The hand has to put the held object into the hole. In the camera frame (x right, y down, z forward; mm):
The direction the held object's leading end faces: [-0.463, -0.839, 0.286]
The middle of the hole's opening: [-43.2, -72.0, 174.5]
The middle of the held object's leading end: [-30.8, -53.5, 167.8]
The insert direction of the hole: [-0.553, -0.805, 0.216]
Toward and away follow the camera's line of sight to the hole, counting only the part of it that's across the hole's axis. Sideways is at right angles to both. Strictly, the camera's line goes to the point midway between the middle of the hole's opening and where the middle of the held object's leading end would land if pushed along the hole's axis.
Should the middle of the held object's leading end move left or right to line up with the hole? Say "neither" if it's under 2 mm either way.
neither
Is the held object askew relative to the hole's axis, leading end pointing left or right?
right
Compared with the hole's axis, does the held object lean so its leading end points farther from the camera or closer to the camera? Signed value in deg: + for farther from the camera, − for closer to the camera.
4
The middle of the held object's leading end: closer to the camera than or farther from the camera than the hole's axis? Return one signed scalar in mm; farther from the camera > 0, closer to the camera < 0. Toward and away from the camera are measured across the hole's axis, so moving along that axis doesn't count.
-1.8
